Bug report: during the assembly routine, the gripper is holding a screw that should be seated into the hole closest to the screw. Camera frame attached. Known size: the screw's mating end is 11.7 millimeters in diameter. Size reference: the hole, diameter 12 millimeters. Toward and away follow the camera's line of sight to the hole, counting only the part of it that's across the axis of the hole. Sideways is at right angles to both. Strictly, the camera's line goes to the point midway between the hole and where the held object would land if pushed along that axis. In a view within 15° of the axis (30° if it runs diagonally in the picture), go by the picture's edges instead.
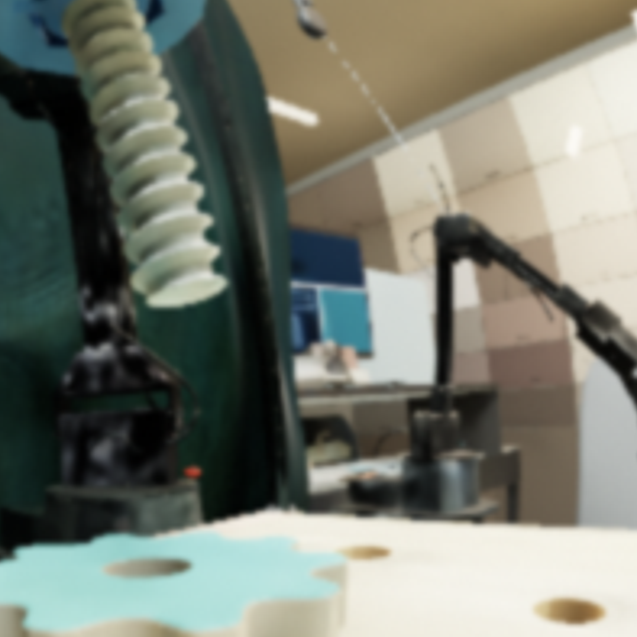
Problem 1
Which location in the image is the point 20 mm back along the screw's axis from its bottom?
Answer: [149, 151]
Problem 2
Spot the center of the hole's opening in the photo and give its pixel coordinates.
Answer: [146, 566]
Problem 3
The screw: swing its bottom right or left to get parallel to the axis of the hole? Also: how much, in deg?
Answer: 4° left
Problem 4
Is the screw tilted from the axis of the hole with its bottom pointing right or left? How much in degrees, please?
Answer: 4° right
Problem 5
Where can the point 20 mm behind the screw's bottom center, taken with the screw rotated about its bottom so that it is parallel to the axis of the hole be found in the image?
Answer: [160, 147]
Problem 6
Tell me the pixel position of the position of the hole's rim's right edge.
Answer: [192, 564]
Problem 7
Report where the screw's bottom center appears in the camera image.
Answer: [187, 298]
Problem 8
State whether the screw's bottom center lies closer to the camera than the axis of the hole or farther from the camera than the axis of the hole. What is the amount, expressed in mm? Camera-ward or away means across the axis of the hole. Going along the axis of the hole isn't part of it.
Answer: 5.4 mm closer
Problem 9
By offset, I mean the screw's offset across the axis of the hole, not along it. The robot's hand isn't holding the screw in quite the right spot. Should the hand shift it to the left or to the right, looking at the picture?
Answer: It should shift it to the left.
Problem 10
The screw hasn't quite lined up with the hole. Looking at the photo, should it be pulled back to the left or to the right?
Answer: It should be pulled back to the left.
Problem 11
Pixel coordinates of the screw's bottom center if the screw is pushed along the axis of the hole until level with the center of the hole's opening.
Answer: [206, 573]
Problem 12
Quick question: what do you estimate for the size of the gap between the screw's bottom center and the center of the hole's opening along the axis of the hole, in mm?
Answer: 32.9
